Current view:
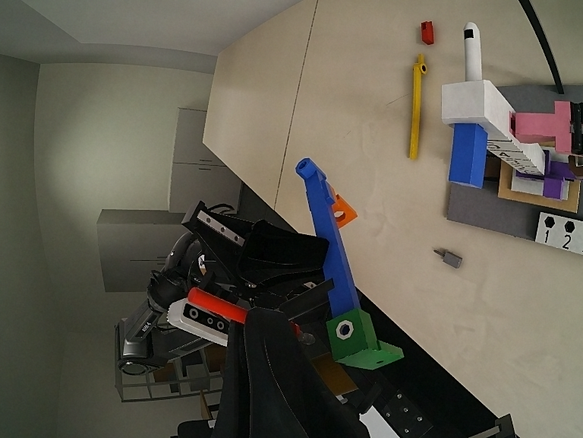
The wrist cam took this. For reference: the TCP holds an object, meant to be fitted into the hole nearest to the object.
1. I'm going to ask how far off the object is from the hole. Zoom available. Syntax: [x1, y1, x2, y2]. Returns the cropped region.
[280, 280, 380, 380]
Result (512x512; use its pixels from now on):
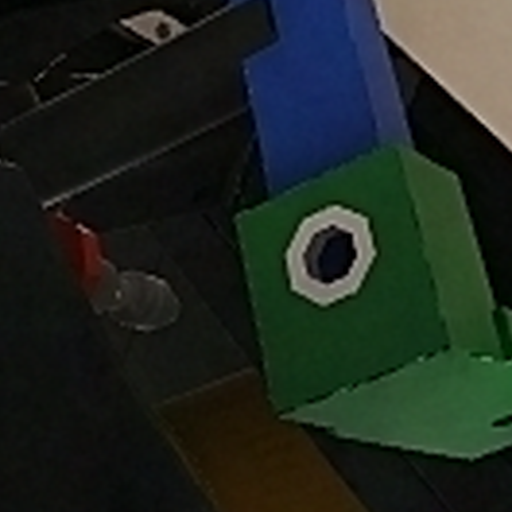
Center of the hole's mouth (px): (330, 255)
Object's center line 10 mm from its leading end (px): (112, 292)
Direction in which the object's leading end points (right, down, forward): [0.65, 0.50, 0.57]
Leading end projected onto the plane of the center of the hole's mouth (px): (226, 327)

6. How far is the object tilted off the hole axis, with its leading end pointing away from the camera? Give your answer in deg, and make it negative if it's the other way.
-1

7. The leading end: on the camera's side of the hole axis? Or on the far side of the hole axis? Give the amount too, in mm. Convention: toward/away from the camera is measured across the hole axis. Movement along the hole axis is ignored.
Far side, 9.9 mm

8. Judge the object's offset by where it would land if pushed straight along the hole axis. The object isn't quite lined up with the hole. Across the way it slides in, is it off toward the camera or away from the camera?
away
